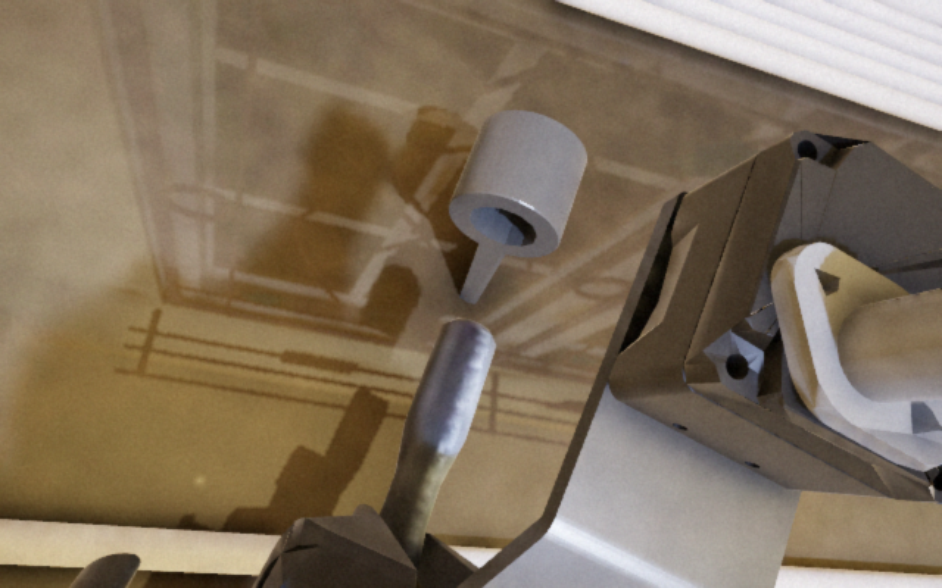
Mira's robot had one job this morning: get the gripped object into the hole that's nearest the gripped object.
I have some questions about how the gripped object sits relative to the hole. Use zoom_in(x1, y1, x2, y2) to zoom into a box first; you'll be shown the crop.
zoom_in(210, 138, 660, 588)
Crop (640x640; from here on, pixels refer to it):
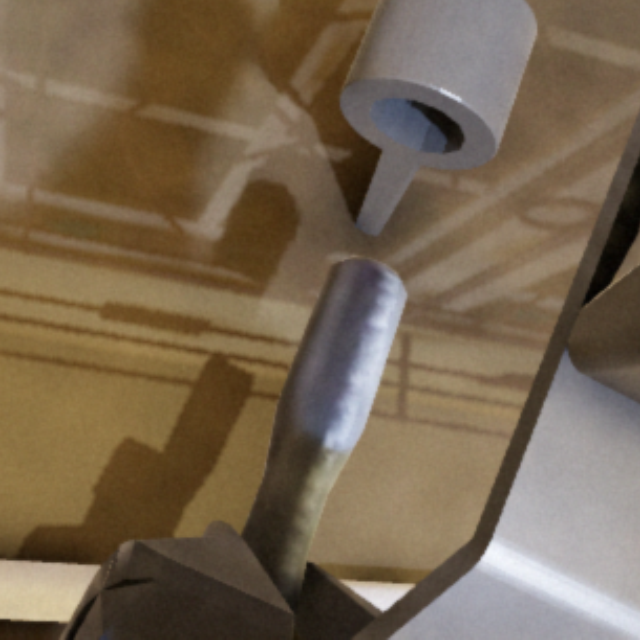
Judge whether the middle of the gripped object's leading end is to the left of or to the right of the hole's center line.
Right
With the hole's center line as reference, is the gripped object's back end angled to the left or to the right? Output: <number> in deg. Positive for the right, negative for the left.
1
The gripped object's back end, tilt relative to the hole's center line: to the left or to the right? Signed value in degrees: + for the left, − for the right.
-1
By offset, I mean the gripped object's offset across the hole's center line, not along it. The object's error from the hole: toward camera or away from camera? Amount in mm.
Away from camera, 3.0 mm.
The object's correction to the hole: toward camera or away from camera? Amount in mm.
Toward camera, 3.0 mm.
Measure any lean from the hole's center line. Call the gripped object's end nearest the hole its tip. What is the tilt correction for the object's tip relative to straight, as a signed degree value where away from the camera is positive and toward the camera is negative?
-12°
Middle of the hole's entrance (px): (416, 126)
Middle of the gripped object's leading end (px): (369, 274)
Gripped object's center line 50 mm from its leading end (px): (289, 509)
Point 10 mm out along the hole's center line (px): (401, 167)
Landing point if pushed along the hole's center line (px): (421, 135)
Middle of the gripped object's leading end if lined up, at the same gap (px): (363, 267)
